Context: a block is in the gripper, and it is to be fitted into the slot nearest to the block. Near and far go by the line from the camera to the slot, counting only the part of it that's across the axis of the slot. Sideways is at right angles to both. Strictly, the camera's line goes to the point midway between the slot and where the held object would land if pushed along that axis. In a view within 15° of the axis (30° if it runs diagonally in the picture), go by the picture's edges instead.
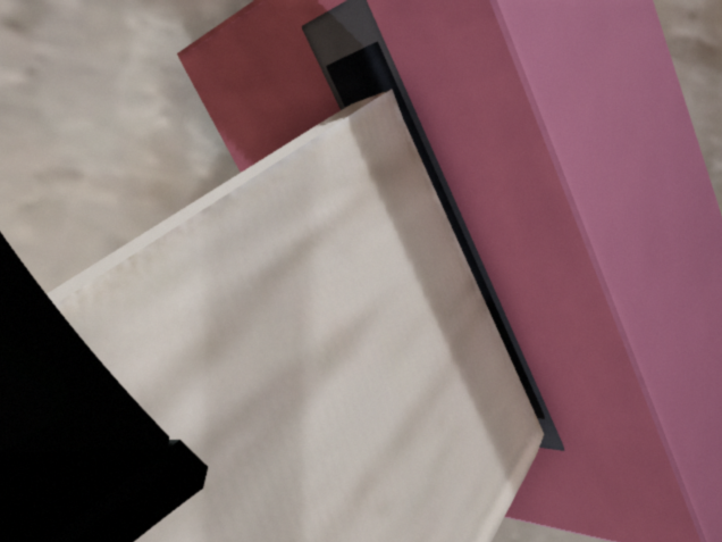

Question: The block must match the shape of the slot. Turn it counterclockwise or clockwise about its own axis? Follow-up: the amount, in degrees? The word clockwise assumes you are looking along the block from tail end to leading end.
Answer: counterclockwise, 1°

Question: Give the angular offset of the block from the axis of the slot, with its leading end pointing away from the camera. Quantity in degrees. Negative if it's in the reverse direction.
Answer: +6

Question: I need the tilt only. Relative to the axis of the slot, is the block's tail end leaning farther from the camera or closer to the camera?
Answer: closer

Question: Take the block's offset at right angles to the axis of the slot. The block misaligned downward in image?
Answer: Yes

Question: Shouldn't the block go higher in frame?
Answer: Yes
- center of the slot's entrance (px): (441, 251)
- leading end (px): (454, 279)
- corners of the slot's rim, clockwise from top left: (325, 66), (377, 40), (546, 419), (490, 414)
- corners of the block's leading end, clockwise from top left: (351, 104), (392, 87), (545, 434), (504, 432)
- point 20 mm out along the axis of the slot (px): (354, 329)
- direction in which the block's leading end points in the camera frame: [0.53, -0.51, 0.67]
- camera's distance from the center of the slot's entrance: 10.1 cm
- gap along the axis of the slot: 2 mm
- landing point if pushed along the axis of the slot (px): (463, 270)
